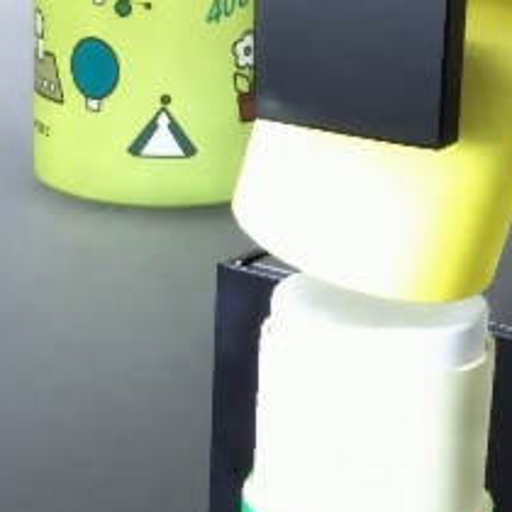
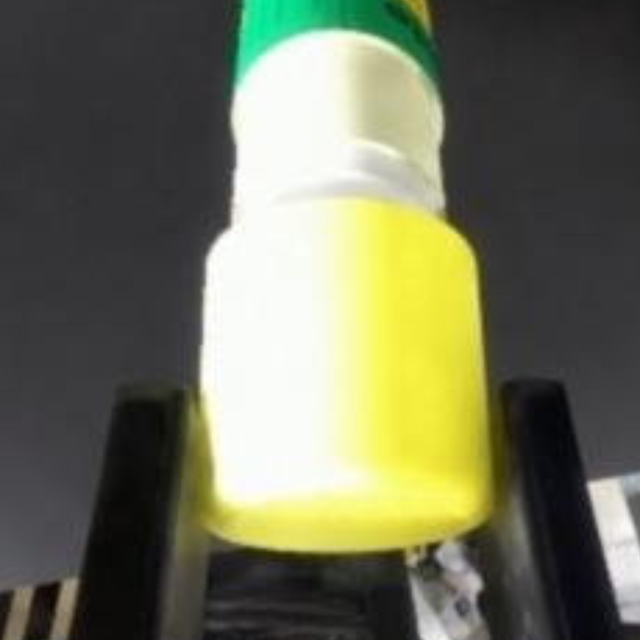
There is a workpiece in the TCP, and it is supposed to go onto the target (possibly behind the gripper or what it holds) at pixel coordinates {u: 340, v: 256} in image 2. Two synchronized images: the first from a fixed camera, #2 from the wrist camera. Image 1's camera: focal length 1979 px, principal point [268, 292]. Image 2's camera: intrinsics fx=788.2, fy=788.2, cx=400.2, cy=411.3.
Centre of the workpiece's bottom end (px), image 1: [363, 237]
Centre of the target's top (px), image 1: [380, 295]
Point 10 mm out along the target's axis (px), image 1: [386, 211]
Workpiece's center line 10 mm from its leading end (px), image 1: [387, 158]
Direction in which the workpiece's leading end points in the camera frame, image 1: [-0.25, 0.87, 0.41]
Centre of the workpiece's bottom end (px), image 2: [343, 277]
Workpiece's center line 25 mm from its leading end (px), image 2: [346, 486]
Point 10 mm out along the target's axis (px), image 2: [341, 317]
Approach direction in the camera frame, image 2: [-0.05, -0.82, 0.57]
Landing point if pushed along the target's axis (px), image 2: [342, 239]
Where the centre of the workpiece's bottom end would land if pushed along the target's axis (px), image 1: [359, 290]

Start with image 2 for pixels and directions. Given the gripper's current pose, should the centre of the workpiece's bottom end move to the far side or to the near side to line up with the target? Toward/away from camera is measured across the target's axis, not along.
Far side

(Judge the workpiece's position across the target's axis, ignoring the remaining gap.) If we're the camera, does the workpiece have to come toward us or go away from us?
away from us

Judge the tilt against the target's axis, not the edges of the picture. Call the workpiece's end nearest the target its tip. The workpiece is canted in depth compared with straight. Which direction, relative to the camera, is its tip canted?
Toward the camera

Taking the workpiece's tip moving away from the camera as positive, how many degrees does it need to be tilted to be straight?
14°

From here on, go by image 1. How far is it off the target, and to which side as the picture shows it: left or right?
2.4 mm to the left

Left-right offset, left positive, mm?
2.4 mm

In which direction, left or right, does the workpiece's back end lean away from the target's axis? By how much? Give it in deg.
Right, 13°

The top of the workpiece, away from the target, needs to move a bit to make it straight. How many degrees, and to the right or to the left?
13° to the left
